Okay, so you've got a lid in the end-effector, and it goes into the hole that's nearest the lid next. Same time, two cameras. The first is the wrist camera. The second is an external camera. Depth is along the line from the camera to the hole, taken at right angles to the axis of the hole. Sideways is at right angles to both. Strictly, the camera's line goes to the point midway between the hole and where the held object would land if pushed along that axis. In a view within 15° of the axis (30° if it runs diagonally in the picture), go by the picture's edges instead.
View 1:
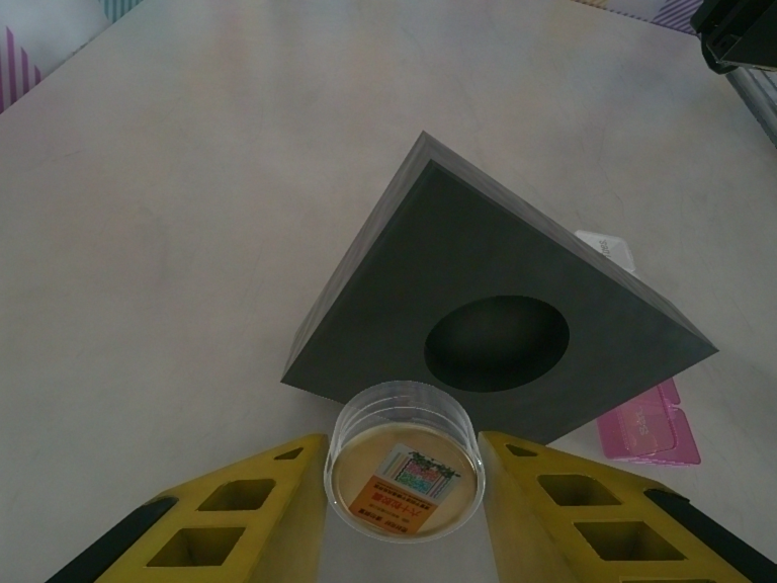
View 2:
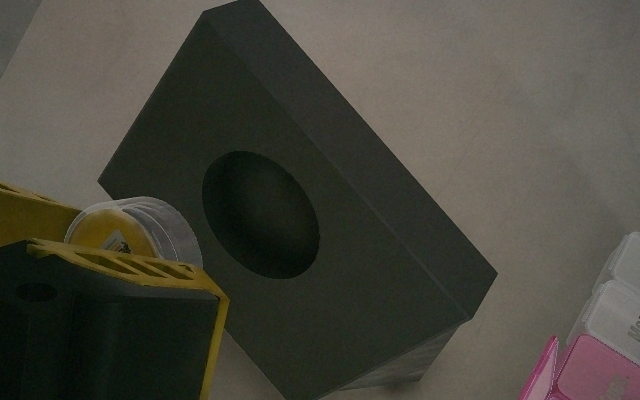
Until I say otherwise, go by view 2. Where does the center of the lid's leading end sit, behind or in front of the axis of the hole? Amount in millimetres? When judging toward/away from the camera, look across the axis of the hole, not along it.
31.2 mm behind
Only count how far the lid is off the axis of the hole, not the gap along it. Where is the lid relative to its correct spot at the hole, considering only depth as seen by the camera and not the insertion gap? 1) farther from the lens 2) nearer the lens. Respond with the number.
1
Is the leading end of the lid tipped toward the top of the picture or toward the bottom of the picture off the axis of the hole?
Down
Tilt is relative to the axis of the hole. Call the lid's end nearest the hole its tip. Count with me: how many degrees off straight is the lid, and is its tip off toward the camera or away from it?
16 degrees, away from the camera.
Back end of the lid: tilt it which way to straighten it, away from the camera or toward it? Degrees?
Away from the camera, 16°
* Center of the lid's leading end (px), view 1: (403, 440)
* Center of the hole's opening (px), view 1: (494, 350)
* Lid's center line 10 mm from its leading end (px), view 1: (403, 469)
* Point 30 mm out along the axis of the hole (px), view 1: (528, 458)
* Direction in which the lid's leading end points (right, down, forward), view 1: [0.04, -0.31, 0.95]
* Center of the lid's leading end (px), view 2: (149, 263)
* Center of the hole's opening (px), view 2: (258, 217)
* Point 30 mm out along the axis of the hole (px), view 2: (185, 273)
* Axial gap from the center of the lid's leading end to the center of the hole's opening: 16.0 mm
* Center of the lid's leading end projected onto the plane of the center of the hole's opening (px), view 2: (185, 237)
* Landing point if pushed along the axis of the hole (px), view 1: (402, 391)
